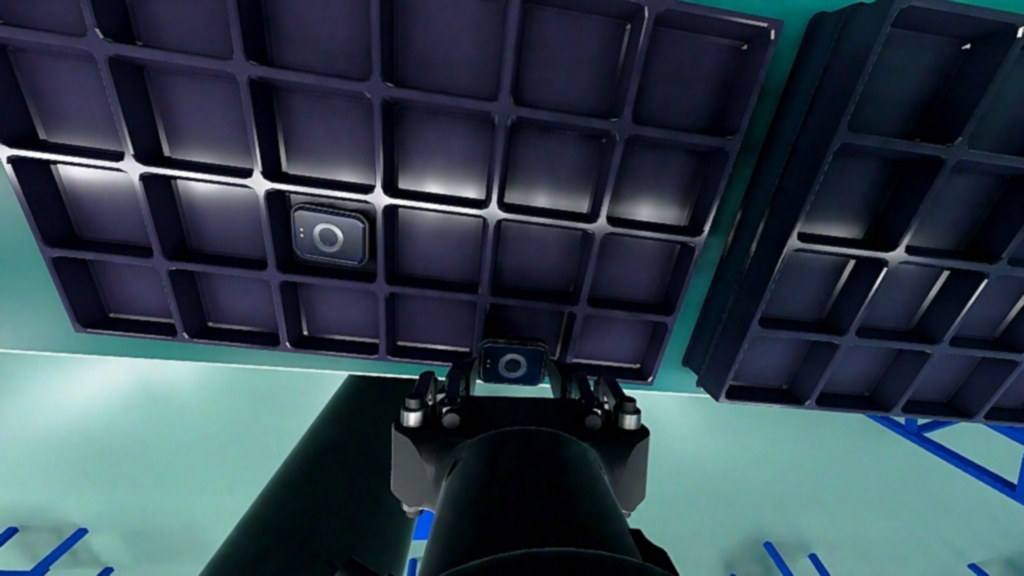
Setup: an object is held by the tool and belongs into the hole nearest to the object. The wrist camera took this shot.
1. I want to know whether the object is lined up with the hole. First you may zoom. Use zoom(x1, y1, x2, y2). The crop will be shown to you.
zoom(390, 220, 600, 430)
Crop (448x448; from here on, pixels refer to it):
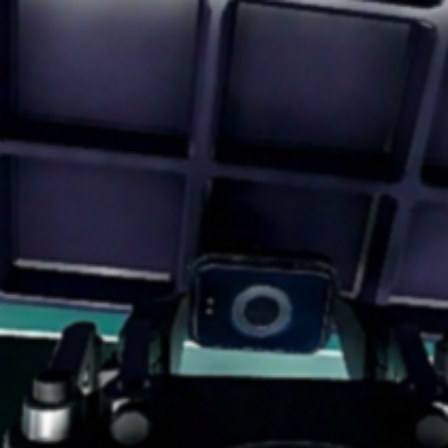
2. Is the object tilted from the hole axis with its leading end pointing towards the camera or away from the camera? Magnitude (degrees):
0°
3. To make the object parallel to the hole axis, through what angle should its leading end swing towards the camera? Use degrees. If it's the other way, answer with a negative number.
0
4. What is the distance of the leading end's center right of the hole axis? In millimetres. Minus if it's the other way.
-12.1
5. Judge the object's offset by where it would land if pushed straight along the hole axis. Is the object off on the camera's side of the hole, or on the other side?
the other side
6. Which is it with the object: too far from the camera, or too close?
Too far from the camera, 9.0 mm.
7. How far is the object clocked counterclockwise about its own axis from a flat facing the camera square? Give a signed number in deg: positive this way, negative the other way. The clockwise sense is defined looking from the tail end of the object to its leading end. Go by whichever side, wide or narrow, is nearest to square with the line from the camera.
-8
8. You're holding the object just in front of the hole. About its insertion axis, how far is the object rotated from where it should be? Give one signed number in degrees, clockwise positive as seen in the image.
-2°
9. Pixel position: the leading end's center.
(261, 293)
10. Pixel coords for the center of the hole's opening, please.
(292, 257)
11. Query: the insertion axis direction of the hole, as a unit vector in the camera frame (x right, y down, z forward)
[-0.03, -0.37, 0.93]
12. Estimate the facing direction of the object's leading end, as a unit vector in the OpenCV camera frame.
[-0.02, -0.37, 0.93]
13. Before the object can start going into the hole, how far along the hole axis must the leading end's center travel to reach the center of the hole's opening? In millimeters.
7.3 mm
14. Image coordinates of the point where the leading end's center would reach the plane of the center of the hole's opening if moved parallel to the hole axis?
(260, 281)
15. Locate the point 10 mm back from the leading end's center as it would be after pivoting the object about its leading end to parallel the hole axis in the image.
(261, 310)
